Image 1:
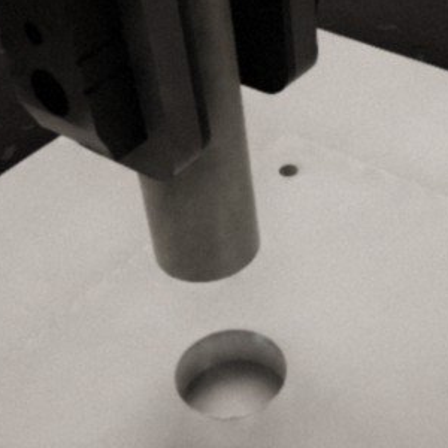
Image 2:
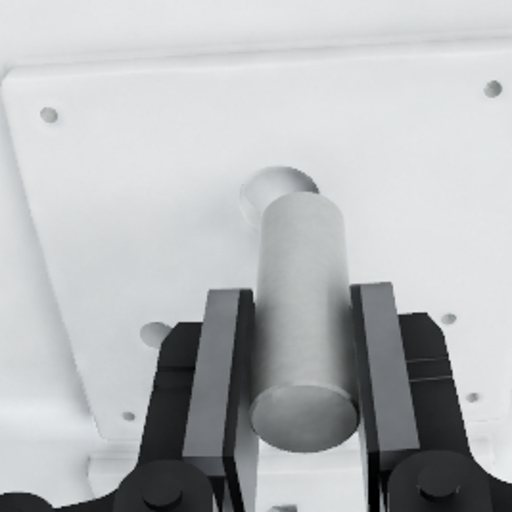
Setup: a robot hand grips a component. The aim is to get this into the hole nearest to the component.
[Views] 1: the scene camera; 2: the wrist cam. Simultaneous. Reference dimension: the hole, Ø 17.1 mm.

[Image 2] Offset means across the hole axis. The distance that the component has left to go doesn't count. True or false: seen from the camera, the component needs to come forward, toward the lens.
False
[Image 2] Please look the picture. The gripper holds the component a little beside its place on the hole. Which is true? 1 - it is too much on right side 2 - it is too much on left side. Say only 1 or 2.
1
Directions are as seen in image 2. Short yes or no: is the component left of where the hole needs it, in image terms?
No
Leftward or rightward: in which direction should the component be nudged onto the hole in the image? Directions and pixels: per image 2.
Leftward
